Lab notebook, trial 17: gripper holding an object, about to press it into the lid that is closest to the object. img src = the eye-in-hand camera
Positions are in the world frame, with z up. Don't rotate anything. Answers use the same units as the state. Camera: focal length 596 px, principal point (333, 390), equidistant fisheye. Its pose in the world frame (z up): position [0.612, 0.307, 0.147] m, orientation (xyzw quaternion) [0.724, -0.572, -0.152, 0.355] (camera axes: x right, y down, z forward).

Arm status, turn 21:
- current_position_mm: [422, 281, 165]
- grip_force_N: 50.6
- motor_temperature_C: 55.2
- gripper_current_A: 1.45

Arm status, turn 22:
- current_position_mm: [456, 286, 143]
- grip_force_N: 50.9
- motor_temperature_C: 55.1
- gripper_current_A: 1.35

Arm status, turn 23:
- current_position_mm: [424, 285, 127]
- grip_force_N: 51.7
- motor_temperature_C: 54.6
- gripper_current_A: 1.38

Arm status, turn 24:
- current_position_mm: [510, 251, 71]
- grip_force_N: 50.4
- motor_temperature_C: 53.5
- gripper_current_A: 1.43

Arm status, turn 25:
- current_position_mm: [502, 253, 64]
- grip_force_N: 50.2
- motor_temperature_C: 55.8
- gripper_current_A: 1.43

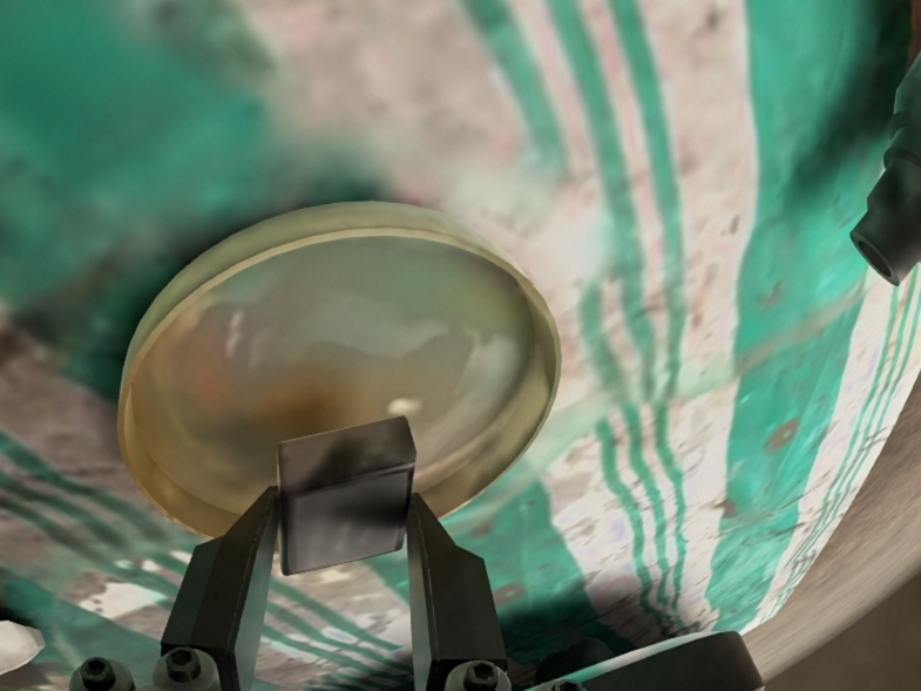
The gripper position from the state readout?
[502, 253, 64]
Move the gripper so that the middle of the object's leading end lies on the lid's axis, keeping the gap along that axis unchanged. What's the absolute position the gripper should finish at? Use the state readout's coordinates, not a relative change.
[516, 252, 64]
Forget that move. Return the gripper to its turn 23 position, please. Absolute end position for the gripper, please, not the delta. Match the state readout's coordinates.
[424, 285, 127]
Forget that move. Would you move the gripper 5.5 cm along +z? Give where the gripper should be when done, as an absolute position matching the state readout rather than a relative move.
[502, 253, 119]
